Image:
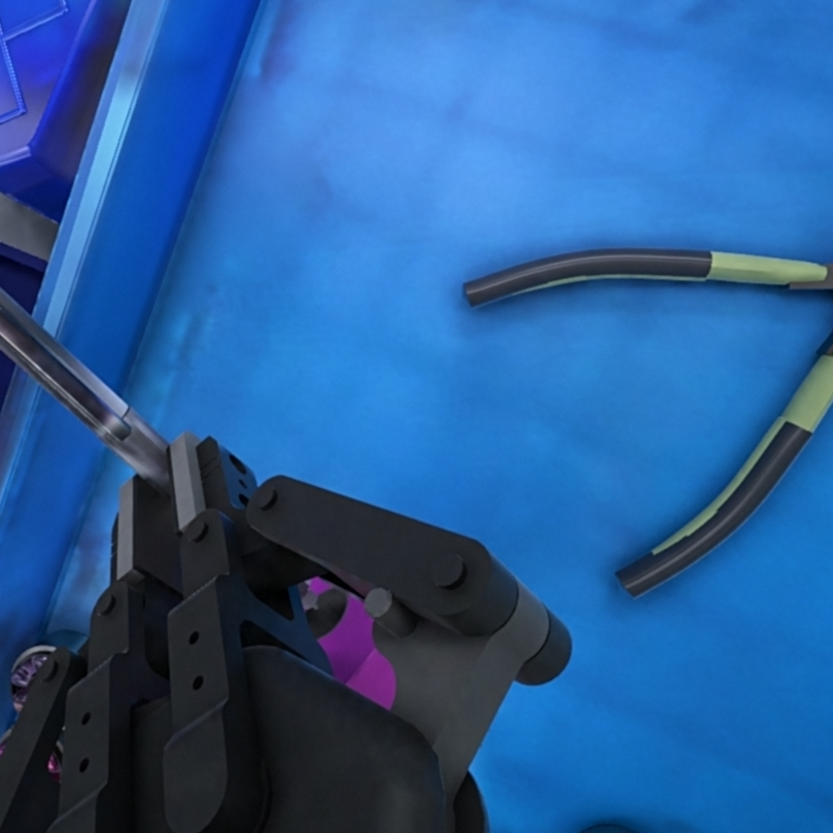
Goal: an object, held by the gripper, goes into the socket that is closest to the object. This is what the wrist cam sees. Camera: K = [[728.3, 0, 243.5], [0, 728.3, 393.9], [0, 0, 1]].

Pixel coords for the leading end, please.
[318, 608]

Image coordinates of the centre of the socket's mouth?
[323, 613]

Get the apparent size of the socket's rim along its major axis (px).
59 px

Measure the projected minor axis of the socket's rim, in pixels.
33 px

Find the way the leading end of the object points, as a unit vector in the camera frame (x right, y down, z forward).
[0.68, 0.67, 0.30]

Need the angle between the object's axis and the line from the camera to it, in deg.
57°

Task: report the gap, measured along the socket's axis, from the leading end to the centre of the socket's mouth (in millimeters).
1 mm

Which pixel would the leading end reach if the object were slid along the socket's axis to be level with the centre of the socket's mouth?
[320, 610]

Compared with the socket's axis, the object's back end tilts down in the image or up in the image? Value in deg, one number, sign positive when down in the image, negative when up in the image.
1

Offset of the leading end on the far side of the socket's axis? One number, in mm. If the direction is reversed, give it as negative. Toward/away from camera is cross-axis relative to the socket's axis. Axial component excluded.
2

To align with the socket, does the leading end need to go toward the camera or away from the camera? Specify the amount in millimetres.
toward, 2 mm
